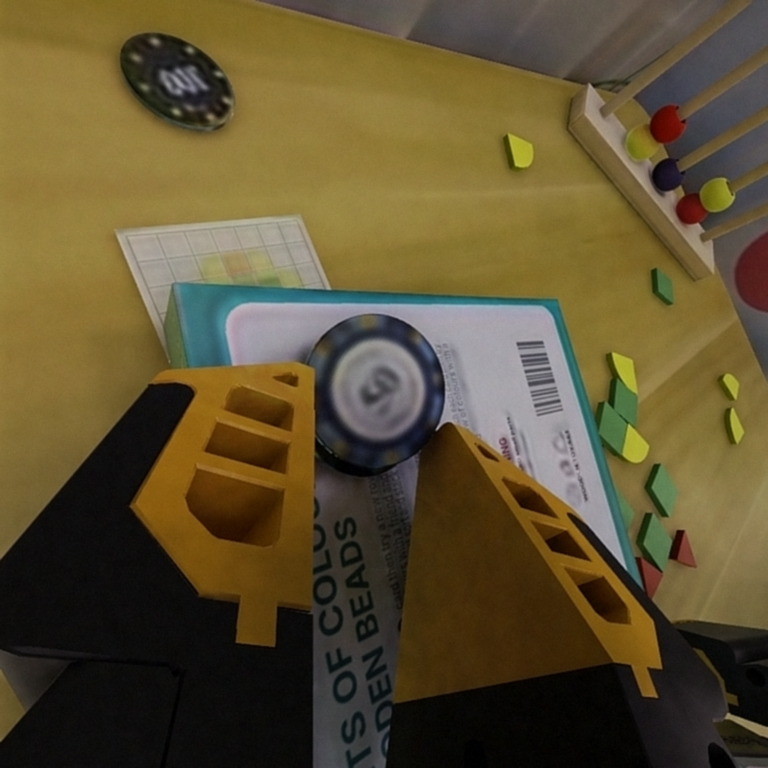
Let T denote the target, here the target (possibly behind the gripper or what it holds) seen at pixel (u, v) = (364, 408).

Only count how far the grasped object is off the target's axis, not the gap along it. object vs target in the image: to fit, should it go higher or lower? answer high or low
low
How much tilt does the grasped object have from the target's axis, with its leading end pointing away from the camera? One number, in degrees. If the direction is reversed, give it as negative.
12
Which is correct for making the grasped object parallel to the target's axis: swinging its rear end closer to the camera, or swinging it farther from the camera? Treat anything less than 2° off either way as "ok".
farther
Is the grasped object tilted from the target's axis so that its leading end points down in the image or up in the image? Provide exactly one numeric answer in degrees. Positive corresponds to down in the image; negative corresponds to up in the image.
-7
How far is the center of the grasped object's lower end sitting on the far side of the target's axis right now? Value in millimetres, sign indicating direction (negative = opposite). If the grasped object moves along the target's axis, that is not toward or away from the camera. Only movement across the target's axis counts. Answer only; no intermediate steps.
-3.5
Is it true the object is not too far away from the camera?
Yes
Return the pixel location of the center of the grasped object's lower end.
(375,390)
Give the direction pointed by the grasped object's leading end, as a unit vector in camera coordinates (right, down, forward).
[-0.39, 0.05, 0.92]
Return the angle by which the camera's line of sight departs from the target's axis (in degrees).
31°
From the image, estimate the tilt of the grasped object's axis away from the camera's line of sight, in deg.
22°
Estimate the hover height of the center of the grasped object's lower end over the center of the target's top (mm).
14.6 mm
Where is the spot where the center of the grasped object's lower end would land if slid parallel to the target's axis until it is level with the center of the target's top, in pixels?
(350,401)
